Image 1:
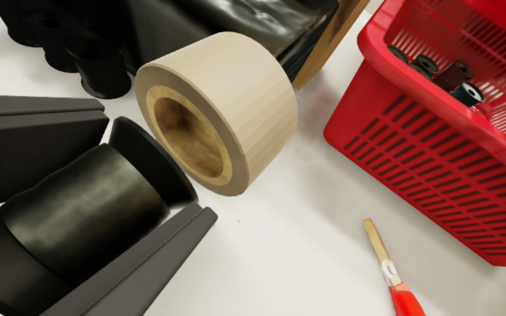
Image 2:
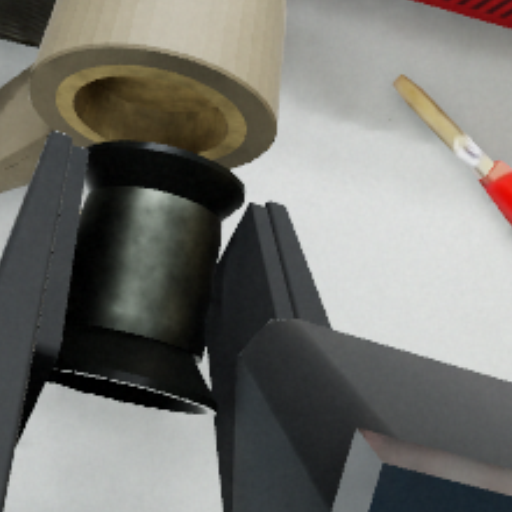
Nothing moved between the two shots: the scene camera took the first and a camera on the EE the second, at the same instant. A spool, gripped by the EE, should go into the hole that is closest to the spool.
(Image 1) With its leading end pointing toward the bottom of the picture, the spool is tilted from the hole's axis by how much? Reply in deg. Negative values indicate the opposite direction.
-0.6
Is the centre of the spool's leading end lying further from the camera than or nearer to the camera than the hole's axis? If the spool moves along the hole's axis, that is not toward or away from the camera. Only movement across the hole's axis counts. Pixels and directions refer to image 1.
Nearer
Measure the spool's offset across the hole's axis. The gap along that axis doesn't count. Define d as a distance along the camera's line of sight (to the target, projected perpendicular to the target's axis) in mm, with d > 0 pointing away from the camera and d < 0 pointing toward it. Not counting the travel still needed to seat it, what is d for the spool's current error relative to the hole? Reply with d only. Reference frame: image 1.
-6.9
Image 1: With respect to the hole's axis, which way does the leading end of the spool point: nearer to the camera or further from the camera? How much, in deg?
Nearer, 2.7°
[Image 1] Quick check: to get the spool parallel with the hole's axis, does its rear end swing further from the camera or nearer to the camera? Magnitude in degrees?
Nearer, 2.7°
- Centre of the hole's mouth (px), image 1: (187, 141)
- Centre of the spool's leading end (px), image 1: (158, 165)
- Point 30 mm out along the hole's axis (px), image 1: (101, 204)
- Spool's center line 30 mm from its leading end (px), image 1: (40, 255)
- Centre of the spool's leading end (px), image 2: (160, 178)
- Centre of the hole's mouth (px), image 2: (149, 118)
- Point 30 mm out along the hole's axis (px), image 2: (117, 272)
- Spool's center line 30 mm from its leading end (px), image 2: (122, 362)
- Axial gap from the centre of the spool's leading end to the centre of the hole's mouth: 14.1 mm
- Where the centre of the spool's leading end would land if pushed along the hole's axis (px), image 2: (173, 110)
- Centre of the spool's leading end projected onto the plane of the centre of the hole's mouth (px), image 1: (195, 137)
